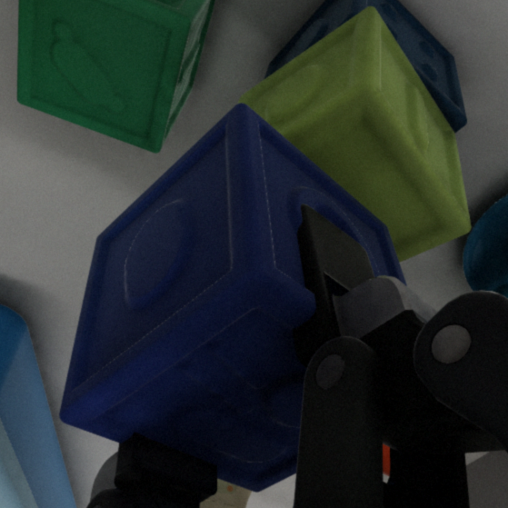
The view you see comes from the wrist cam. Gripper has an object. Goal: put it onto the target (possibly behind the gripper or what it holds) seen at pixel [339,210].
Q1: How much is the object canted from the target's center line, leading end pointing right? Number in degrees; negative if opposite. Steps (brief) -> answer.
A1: Leading end at (244, 230)
50 mm back along its center line: (251, 396)
If it were straight, that would be at (200, 393)
The difference has a component of 51.0 px right
At about 5.09 px/mm, that's 51.0 / 5.09 = 10.0 mm
Its back end leans asin(10.0 / 50) = 12° that way, so its leading end points left
=> -12
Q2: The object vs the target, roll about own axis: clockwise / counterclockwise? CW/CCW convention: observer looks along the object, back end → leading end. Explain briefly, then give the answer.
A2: Across its leading end, its midline runs from (177, 284) to (323, 166)
Matched to the target, that would run from (170, 280) to (329, 173)
So it's rolled about 5° counterclockwise
=> counterclockwise
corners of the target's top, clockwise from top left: (204, 187), (370, 82), (474, 233), (317, 301)
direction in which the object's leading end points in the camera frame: [-0.08, -0.70, 0.71]
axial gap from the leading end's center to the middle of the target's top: 15.4 mm
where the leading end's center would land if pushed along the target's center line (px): (253, 195)
